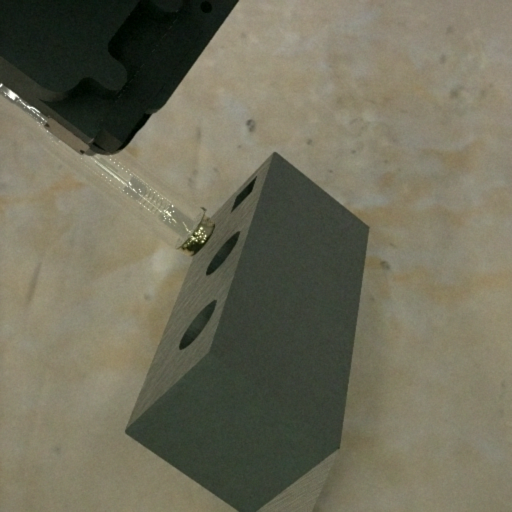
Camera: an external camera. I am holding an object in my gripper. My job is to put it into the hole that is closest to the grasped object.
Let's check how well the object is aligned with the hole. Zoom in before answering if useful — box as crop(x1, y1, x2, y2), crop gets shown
crop(100, 110, 310, 320)
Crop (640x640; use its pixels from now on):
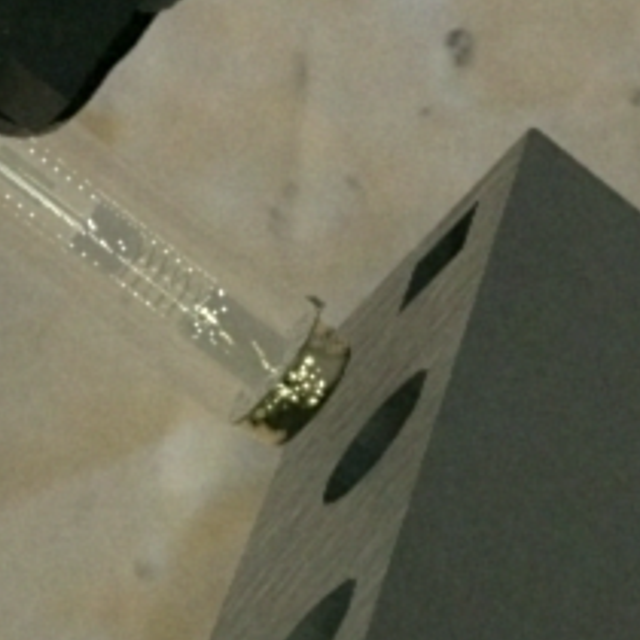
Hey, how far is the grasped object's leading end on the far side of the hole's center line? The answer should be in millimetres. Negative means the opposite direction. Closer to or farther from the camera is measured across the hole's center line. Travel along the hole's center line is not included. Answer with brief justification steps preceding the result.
Leading end at (319, 402), hole at (375, 436)
Gap along the axis ≈ 6.1 mm
Pushed straight in, it lands at (368, 440)
Its miss has a component of 3.2 px away from the camera
Scale that way ≈ 2.15 px/mm
Offset = 3.2 / 2.15 = 1.5 mm
So: 1.5
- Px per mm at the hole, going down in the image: 10.4
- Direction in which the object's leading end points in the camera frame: [0.77, 0.59, 0.25]
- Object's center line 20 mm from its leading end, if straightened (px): (154, 276)
